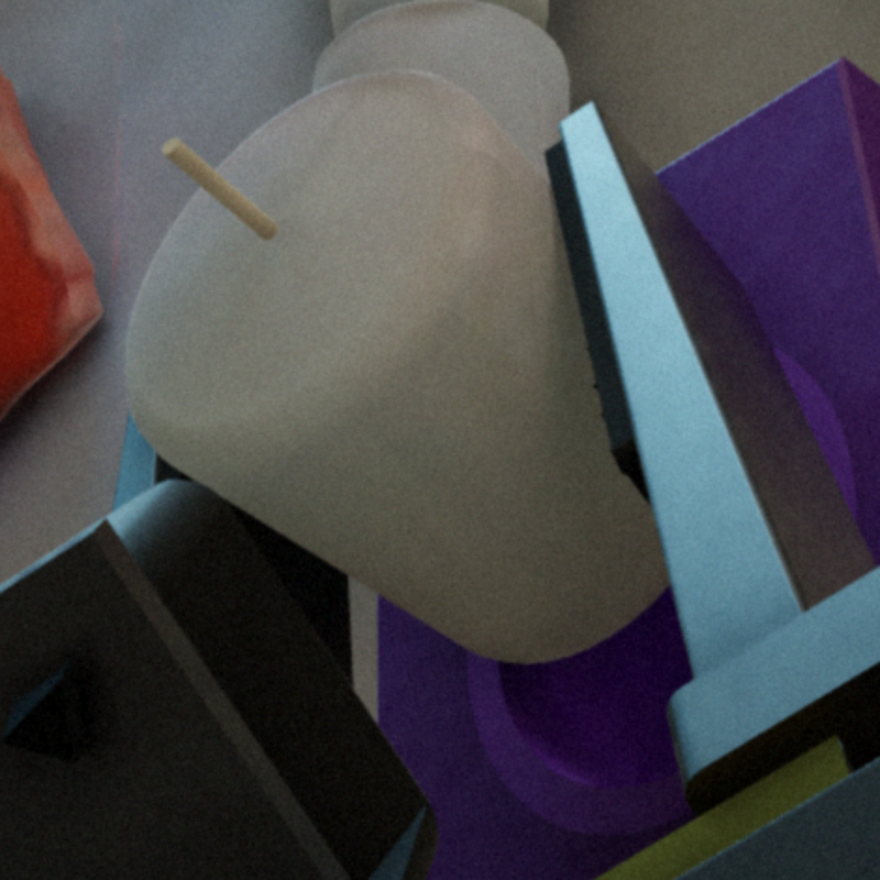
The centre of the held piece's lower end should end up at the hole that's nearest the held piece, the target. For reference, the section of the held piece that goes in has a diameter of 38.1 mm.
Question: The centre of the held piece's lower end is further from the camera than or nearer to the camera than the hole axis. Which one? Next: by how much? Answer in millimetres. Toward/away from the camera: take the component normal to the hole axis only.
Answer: further, 5.6 mm

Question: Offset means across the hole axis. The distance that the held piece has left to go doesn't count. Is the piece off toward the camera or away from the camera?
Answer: away from the camera

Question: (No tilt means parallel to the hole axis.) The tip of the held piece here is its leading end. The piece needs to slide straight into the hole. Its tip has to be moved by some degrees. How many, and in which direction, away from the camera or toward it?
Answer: 2 degrees, toward the camera.

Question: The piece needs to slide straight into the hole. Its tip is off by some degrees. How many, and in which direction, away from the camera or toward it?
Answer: 2 degrees, away from the camera.

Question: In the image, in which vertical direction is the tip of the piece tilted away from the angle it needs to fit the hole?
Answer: Down

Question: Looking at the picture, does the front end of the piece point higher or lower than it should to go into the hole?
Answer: lower
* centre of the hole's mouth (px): (649, 570)
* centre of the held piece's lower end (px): (583, 496)
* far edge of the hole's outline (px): (529, 505)
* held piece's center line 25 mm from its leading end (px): (417, 356)
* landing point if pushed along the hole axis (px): (628, 520)
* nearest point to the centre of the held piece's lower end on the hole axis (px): (605, 546)
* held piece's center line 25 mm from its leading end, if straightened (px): (390, 392)
